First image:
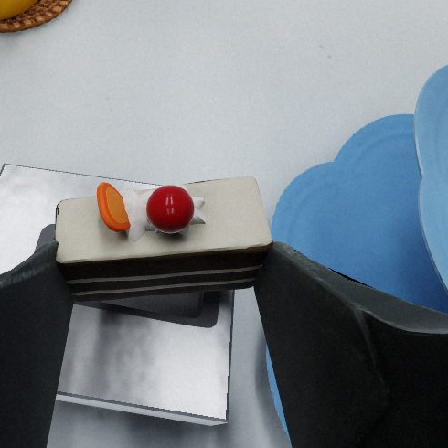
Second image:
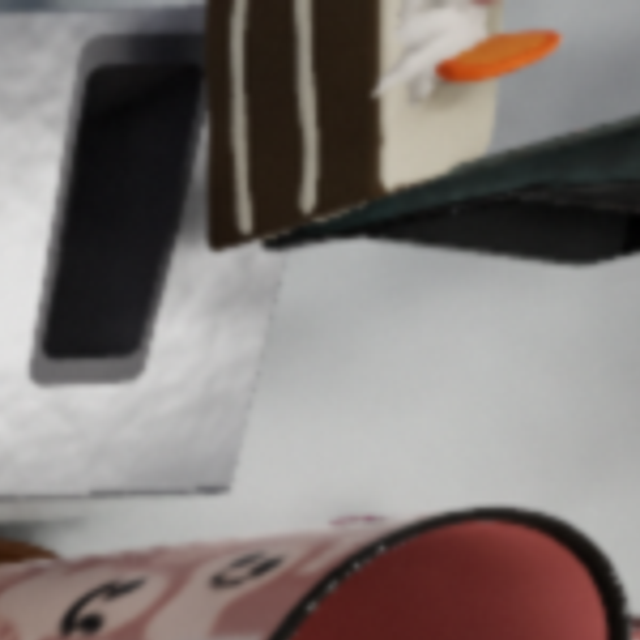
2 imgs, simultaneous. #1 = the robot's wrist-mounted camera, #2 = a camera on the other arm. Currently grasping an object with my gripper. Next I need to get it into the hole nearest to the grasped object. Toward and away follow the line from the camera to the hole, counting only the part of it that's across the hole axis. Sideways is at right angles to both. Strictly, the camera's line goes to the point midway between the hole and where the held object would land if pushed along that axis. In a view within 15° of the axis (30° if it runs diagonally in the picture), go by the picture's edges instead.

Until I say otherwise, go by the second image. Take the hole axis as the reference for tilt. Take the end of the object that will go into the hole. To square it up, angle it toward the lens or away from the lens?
Toward the lens

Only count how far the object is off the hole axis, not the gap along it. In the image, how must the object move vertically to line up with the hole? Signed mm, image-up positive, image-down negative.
-13 mm

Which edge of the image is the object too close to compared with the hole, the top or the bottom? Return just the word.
top

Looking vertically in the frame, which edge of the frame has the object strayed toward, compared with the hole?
The top edge

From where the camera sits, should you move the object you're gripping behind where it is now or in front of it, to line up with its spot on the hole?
In front

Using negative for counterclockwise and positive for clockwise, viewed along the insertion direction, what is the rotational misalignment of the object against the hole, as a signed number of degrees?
-14°

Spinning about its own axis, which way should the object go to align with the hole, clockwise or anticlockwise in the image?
It should go clockwise.
